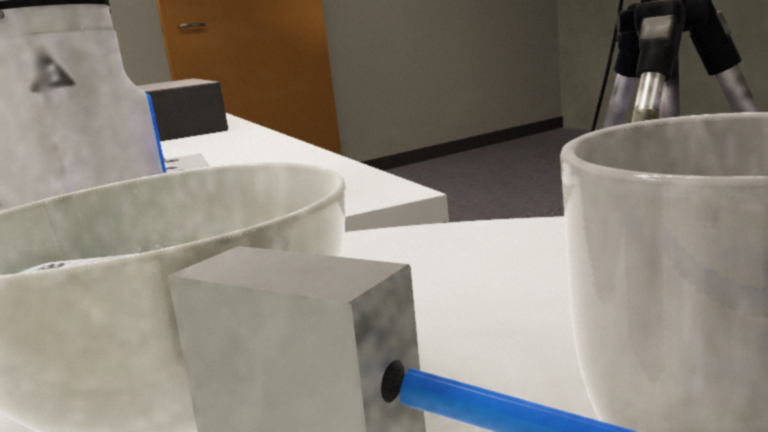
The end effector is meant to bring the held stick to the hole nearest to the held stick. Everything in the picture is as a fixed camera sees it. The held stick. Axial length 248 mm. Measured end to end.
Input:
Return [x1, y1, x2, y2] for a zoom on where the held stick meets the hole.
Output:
[360, 232, 560, 432]
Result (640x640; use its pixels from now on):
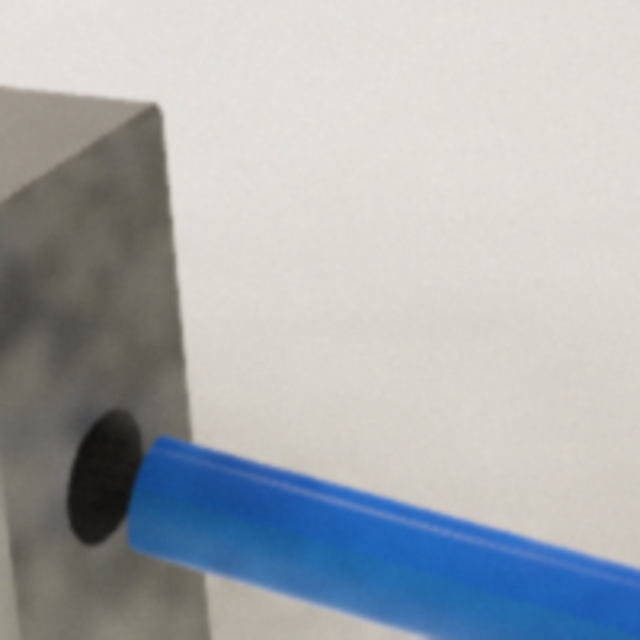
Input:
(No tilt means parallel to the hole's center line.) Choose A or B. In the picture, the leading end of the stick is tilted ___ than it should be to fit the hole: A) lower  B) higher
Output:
B
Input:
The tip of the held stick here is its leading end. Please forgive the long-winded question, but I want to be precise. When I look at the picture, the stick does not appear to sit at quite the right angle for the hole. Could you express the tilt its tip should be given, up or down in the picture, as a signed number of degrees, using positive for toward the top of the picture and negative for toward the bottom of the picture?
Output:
-4°
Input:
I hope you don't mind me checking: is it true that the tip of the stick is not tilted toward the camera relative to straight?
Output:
No
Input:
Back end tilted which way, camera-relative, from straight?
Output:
Away from the camera.
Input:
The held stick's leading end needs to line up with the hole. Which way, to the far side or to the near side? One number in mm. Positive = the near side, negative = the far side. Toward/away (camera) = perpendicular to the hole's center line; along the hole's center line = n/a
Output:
+2
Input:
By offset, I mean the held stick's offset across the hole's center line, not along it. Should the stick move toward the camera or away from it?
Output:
toward
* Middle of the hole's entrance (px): [105, 476]
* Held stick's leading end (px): [148, 492]
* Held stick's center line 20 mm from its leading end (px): [437, 579]
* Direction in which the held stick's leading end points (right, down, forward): [-0.90, -0.17, 0.41]
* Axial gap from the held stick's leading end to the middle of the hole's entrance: 2 mm
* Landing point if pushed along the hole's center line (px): [117, 485]
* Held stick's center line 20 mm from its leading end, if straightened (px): [427, 554]
